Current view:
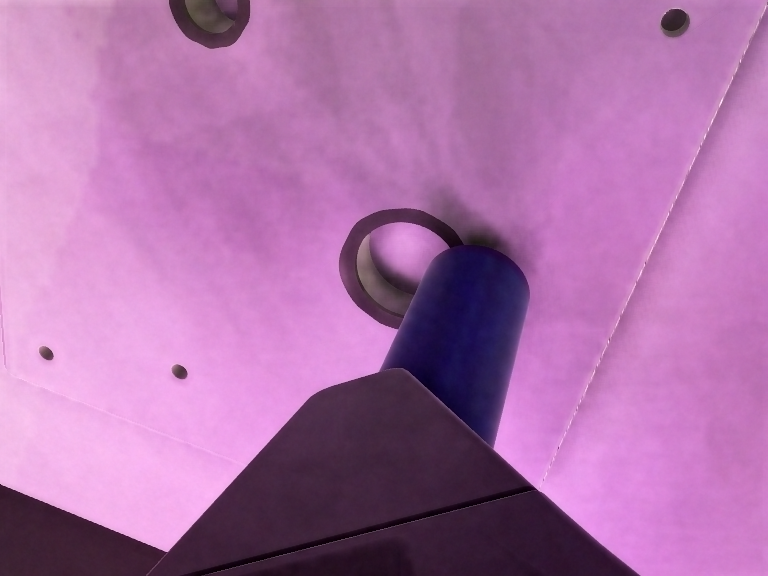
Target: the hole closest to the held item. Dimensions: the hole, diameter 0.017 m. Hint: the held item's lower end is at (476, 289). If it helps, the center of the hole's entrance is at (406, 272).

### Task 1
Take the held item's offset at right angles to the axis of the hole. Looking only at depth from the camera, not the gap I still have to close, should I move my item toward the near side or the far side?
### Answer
Toward the far side.

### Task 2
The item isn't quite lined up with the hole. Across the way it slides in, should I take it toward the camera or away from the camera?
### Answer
away

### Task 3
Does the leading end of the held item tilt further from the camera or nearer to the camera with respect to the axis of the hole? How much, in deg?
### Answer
Nearer, 6°

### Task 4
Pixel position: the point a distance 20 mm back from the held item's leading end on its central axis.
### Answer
(445, 375)

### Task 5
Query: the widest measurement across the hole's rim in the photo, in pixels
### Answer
107 px

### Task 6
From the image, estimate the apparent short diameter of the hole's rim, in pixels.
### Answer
93 px

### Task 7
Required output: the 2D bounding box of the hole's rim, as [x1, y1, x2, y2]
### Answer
[355, 222, 459, 319]

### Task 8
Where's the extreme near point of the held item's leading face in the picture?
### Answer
(497, 248)

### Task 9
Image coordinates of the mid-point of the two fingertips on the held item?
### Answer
(405, 460)

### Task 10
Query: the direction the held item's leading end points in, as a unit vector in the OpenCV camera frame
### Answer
[0.29, -0.55, 0.78]

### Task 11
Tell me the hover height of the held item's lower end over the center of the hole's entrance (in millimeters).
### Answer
4 mm

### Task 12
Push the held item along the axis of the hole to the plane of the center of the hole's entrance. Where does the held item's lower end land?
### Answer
(480, 276)
